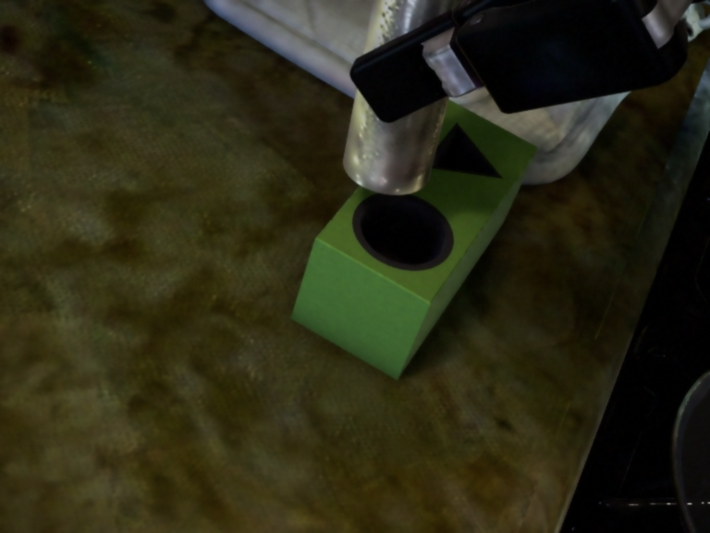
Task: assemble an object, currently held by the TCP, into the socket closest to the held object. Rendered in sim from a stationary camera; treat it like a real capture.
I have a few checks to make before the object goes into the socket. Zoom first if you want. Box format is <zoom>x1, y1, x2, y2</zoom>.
<zoom>210, 0, 630, 420</zoom>
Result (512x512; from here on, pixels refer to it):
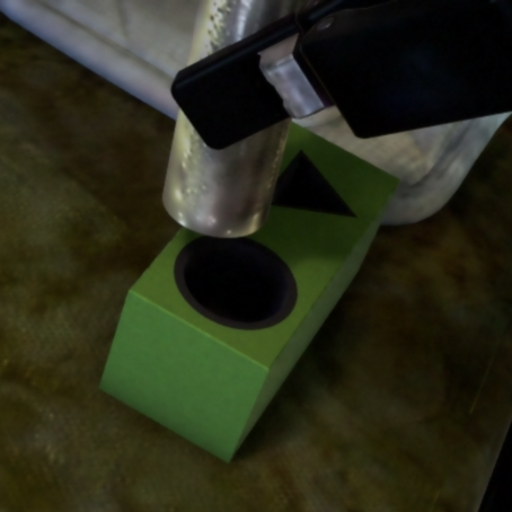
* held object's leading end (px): [215, 206]
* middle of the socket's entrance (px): [236, 280]
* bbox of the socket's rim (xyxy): [183, 240, 287, 322]
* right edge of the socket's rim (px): [287, 299]
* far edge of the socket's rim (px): [248, 245]
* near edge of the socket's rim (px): [223, 317]
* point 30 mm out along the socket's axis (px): [263, 207]
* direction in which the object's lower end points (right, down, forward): [-0.16, 0.76, 0.63]
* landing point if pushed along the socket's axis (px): [195, 262]
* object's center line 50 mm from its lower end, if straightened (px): [263, 68]
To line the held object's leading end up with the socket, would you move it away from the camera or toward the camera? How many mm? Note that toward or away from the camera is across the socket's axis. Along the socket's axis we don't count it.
toward, 1.3 mm
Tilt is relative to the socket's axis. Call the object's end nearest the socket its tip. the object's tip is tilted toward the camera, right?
yes
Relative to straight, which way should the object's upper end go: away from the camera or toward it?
Its upper end should go toward the camera.
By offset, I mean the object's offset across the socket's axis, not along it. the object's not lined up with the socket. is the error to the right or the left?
to the left
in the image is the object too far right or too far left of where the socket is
too far left
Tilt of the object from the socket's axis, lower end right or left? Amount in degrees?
right, 6.0 degrees
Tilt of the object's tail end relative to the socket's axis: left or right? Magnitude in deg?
left, 6.0 degrees
